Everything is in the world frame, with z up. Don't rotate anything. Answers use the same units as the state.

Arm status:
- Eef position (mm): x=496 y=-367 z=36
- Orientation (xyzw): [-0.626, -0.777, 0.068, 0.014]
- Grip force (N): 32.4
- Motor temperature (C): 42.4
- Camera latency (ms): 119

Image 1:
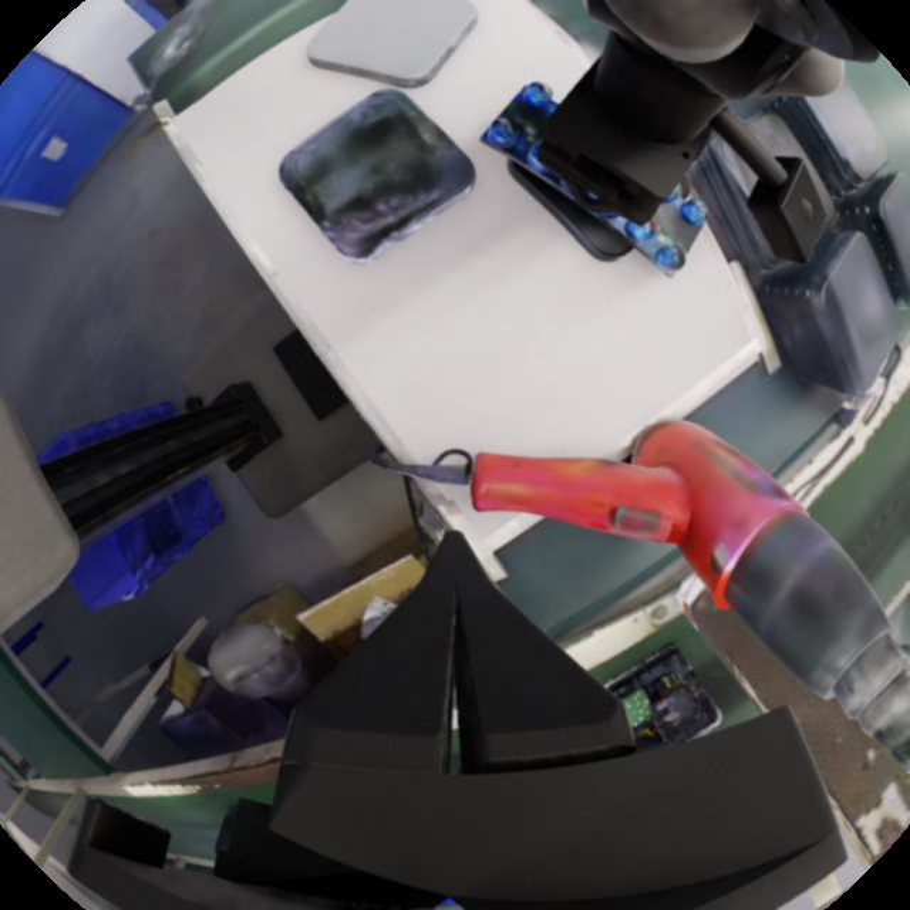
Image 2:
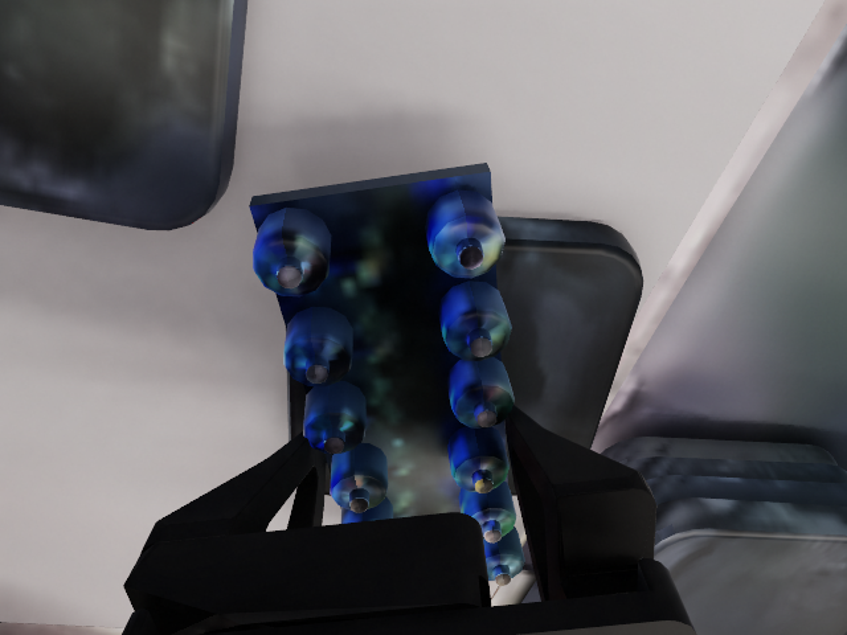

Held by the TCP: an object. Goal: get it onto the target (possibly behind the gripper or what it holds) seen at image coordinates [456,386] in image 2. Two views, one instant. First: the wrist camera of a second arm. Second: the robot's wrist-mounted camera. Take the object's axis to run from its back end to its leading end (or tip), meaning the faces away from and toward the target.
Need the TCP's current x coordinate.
496
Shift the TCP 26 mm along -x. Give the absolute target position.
x=470 y=-367 z=36
